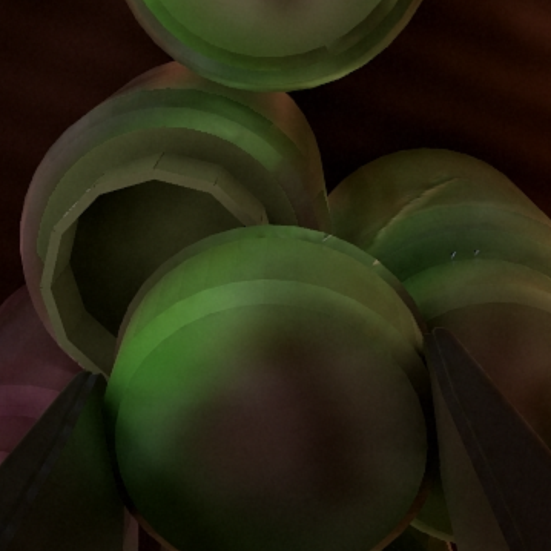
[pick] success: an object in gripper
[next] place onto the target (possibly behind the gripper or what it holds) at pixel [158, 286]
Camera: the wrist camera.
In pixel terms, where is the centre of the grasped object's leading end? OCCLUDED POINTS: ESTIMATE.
(272, 376)
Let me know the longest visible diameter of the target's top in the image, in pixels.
238 px
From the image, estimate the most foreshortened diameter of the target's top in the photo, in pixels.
226 px
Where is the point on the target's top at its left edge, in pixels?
(41, 262)
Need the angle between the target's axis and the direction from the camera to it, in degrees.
17 degrees
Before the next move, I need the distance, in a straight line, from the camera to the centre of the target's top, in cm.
15.6 cm
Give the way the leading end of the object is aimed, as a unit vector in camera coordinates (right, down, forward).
[0.07, -0.33, 0.94]
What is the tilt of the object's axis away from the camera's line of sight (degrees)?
27 degrees
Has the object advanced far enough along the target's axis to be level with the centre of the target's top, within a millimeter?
no
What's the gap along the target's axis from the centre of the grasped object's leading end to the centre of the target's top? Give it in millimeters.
14.3 mm
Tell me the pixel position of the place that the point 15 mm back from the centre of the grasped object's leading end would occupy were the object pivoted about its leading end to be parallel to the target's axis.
(270, 423)
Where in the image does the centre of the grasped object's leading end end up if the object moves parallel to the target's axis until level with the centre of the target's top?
(274, 339)
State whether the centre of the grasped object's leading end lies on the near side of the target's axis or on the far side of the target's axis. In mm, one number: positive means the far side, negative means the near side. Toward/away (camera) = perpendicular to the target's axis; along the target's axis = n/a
3.8
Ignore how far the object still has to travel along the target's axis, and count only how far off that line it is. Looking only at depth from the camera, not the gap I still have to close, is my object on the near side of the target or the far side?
It's on the far side.
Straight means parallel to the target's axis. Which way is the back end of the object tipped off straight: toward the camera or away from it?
The back end is tipped away from the camera.
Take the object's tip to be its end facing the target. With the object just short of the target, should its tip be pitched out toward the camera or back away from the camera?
Back away from the camera
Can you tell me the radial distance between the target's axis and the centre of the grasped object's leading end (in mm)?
17.1 mm
